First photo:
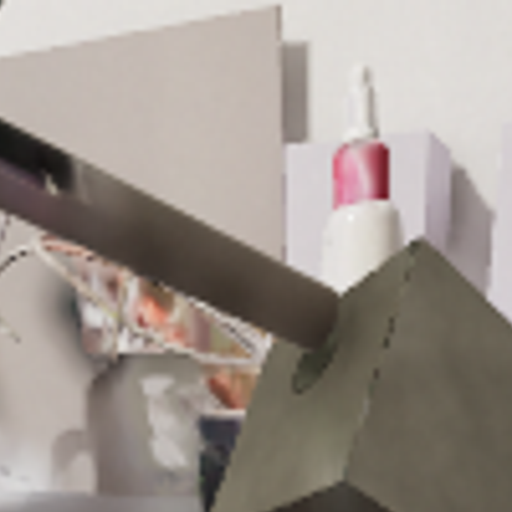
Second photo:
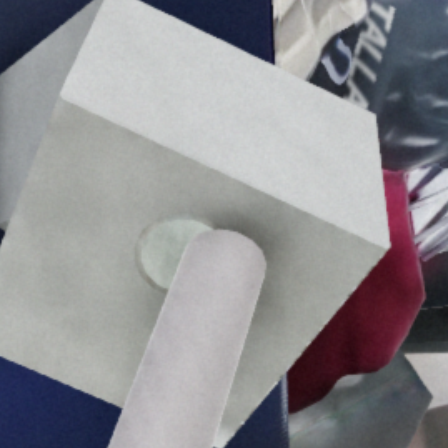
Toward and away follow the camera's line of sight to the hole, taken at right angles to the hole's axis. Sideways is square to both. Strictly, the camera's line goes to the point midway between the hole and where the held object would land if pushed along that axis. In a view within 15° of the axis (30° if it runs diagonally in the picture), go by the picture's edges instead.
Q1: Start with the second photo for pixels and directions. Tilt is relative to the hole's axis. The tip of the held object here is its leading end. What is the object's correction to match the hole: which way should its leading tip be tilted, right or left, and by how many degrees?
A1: Left, 8 degrees
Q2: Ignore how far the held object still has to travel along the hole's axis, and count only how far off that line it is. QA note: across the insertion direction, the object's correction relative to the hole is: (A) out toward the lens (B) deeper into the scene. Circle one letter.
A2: B
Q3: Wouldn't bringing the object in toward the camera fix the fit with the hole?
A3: No
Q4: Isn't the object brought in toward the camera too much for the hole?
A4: Yes
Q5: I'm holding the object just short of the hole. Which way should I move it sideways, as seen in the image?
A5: Left.
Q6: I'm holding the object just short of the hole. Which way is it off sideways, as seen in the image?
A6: Right.
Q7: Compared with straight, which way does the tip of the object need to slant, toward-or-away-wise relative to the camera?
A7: Away from the camera
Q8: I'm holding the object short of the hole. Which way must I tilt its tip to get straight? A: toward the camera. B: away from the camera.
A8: B
